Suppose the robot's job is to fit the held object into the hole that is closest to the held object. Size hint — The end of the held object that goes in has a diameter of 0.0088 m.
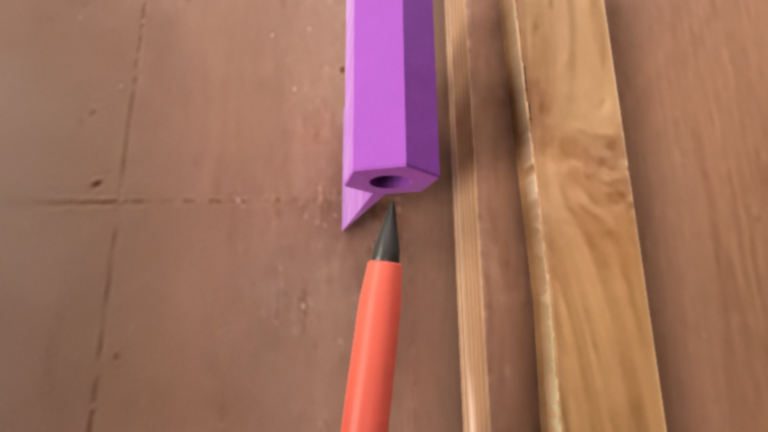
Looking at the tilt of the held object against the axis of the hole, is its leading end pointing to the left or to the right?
Right

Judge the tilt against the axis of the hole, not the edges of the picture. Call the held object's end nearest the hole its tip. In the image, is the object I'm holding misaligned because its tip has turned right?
Yes

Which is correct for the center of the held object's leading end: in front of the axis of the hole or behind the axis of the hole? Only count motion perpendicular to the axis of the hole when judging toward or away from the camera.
In front

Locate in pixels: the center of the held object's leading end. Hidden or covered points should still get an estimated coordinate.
(392, 200)

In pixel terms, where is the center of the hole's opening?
(390, 182)

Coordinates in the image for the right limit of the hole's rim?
(411, 181)

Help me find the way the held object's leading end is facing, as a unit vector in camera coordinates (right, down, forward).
[0.12, -0.97, 0.22]

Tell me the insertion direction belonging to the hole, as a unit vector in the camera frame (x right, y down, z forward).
[-0.01, -0.98, 0.21]

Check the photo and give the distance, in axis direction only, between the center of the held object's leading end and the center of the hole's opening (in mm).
5.0 mm

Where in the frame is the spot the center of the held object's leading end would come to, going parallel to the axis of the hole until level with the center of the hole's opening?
(392, 178)

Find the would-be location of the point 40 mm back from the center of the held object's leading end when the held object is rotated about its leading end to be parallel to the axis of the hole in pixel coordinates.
(395, 397)
